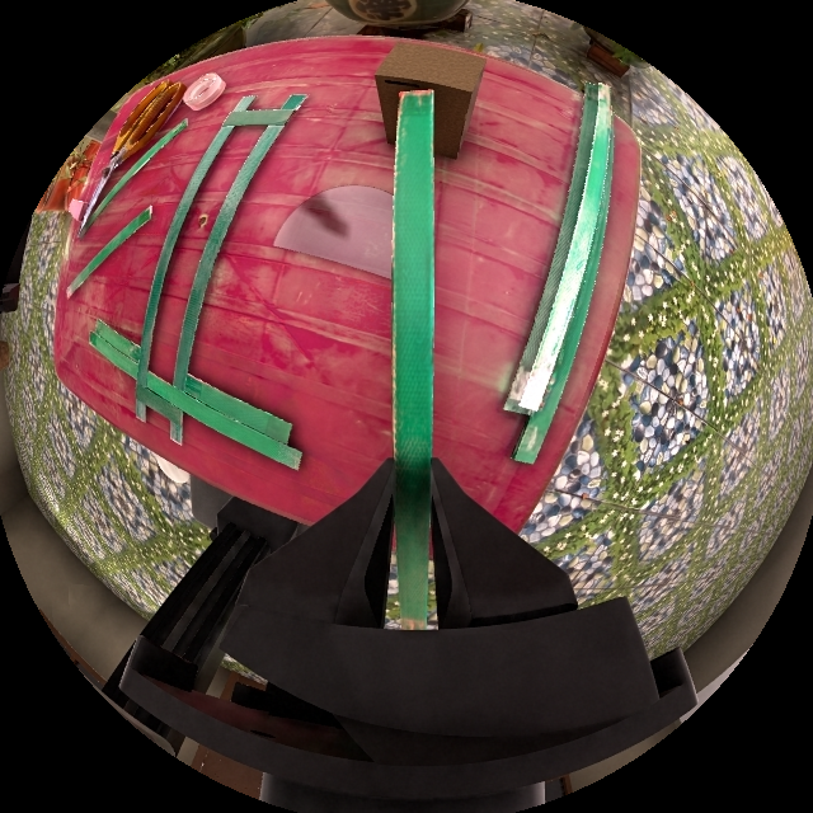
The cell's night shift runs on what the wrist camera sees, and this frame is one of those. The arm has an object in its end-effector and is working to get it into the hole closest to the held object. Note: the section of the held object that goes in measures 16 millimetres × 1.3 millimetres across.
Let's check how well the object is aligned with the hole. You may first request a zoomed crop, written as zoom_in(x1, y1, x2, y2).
zoom_in(330, 20, 500, 190)
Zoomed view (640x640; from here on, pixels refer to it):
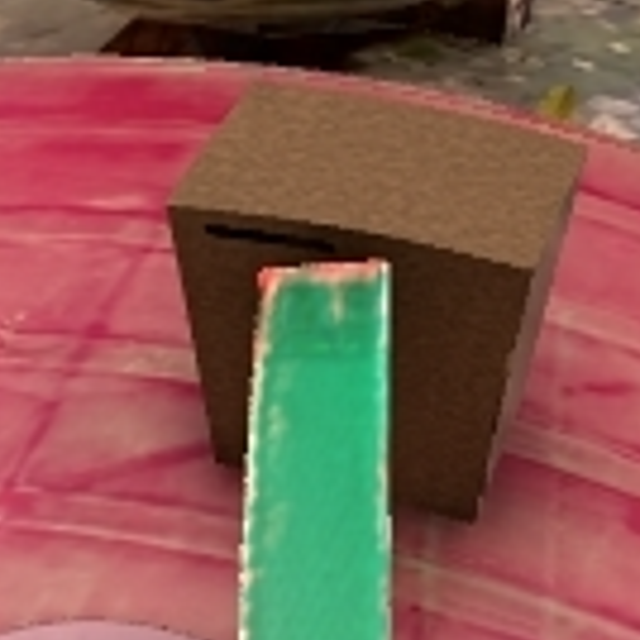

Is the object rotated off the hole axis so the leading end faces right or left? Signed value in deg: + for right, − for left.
-16

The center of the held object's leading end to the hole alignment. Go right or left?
Left

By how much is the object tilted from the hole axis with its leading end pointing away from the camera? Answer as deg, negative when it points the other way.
+8

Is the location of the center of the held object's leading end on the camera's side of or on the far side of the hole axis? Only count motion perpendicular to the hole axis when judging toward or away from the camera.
Camera's side

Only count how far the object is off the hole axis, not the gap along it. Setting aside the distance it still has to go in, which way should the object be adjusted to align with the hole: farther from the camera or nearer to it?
Farther

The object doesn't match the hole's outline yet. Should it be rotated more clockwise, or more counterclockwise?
It should be rotated more clockwise.

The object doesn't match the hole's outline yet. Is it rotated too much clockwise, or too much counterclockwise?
It's rotated too much counterclockwise.
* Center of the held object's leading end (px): [323, 266]
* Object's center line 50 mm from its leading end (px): [330, 552]
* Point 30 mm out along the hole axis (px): [187, 383]
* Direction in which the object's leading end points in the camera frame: [0.00, -0.97, -0.24]
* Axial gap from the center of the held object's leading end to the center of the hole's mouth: 4.9 mm
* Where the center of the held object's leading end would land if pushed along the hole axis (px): [335, 245]
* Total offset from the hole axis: 8.5 mm
